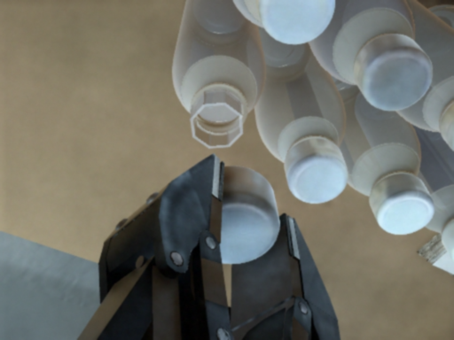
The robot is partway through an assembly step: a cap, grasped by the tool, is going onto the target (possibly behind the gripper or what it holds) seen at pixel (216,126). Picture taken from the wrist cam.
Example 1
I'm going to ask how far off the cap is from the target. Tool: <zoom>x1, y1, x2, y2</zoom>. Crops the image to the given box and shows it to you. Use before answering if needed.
<zoom>90, 20, 340, 270</zoom>
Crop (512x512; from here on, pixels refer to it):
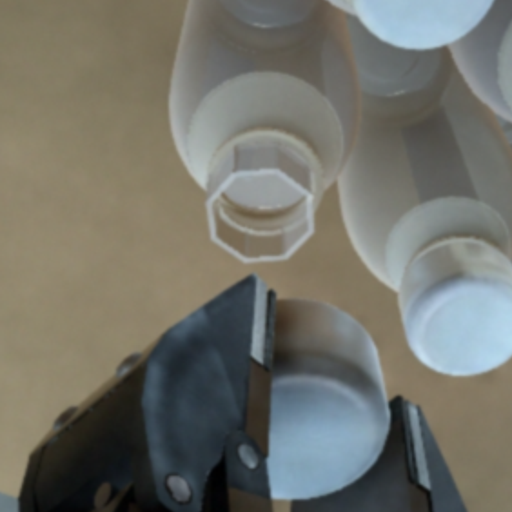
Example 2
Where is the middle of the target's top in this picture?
(260, 217)
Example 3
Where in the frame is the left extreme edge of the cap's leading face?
(200, 374)
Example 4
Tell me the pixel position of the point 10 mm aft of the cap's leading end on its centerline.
(293, 405)
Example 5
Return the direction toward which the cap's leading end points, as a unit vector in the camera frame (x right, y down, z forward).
[-0.06, -0.55, 0.83]
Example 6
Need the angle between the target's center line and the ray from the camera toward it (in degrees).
29.8
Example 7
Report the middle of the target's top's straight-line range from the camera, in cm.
22.3 cm
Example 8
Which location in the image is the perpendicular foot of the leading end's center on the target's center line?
(258, 384)
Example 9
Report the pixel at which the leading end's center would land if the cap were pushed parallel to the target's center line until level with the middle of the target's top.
(284, 205)
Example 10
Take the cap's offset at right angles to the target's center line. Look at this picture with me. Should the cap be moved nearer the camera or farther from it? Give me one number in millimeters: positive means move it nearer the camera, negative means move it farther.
-3 mm
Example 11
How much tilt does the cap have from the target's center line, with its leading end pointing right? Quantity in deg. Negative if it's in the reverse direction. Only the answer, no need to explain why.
-2.6
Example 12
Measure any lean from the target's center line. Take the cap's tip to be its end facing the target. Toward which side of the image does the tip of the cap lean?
Left
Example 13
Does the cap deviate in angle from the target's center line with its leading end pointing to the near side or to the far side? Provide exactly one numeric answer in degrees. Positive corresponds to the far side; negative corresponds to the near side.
1.9
